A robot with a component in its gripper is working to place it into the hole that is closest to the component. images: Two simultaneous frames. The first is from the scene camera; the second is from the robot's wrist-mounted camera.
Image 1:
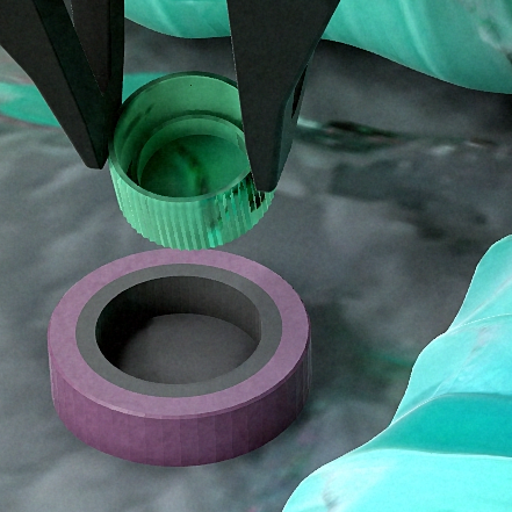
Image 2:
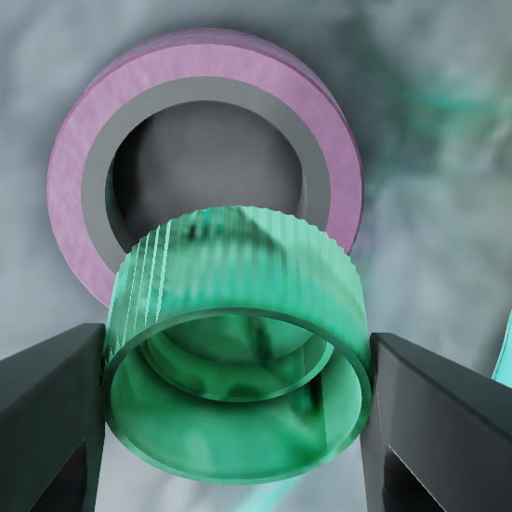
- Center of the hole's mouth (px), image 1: (178, 329)
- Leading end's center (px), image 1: (197, 185)
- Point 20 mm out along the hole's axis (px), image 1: (175, 252)
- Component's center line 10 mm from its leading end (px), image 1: (191, 156)
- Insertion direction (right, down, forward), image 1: [0.05, 0.76, 0.65]
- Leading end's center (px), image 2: (238, 296)
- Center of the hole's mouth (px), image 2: (206, 198)
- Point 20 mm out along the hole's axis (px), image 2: (202, 244)
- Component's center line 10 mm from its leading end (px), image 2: (236, 356)
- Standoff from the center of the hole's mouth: 37.5 mm
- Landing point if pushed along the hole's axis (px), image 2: (236, 198)
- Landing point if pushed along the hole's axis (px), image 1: (203, 331)
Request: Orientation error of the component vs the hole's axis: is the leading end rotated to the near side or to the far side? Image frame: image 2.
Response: Near side
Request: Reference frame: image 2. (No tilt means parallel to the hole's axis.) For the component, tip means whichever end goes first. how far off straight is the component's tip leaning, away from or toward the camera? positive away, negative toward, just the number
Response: -19°
